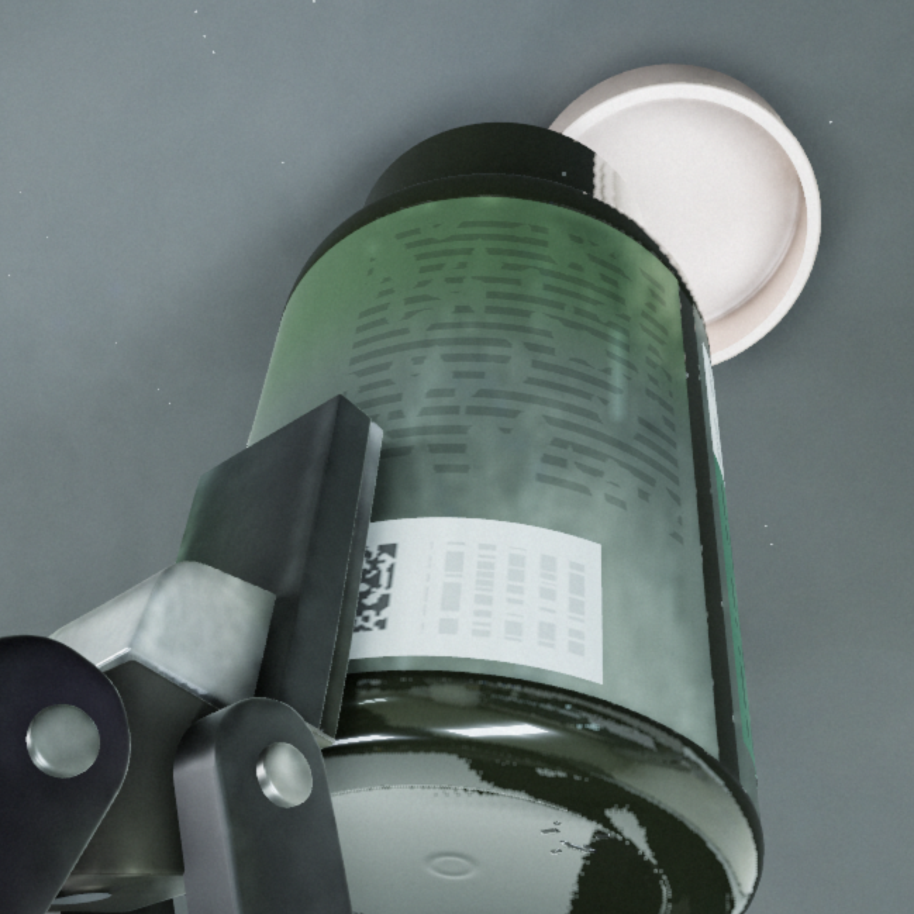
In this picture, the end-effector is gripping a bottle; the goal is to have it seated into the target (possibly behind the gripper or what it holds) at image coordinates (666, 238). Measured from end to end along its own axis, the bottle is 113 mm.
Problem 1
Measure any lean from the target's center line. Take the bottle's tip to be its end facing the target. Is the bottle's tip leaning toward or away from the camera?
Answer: It's leaning toward the camera.
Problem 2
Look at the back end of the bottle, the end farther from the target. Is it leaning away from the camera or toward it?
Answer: Away
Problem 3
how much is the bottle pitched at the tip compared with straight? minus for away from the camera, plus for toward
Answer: +14.4°
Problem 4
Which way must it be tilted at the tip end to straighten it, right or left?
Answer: left
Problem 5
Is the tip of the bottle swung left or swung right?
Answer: It's swung right.
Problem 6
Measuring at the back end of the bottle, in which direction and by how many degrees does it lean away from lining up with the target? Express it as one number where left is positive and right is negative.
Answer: +1.8°
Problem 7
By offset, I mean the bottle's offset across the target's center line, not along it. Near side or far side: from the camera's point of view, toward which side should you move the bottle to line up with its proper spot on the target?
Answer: Far side
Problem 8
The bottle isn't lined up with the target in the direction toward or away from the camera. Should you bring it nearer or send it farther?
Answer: Farther
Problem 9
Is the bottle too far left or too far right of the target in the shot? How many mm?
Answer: Left, 28 mm
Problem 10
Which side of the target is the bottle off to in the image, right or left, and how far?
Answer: Left, 28 mm
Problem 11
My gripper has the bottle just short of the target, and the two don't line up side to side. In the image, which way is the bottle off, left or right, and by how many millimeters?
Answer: Left, 28 mm
